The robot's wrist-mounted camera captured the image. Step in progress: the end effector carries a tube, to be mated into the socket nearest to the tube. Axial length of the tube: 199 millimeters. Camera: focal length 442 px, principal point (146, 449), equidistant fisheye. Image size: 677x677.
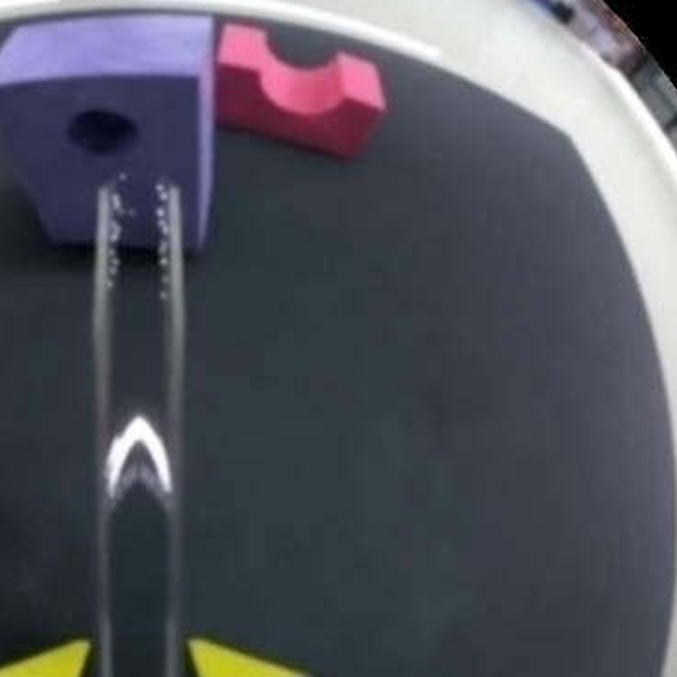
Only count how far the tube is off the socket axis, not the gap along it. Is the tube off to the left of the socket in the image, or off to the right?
It's off to the right.
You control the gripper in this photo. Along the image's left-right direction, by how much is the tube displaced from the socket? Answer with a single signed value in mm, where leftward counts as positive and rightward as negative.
-14.5 mm
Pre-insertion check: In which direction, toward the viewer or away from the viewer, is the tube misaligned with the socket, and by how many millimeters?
Away from the viewer, 2.8 mm
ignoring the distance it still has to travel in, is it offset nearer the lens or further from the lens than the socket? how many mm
further from the lens, 2.8 mm
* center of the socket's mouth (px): (102, 133)
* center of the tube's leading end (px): (139, 193)
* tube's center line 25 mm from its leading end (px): (138, 270)
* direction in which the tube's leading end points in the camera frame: [0.00, -0.99, 0.13]
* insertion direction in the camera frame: [0.17, -0.98, 0.13]
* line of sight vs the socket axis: 44°
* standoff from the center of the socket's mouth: 17.0 mm
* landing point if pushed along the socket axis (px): (149, 152)
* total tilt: 10°
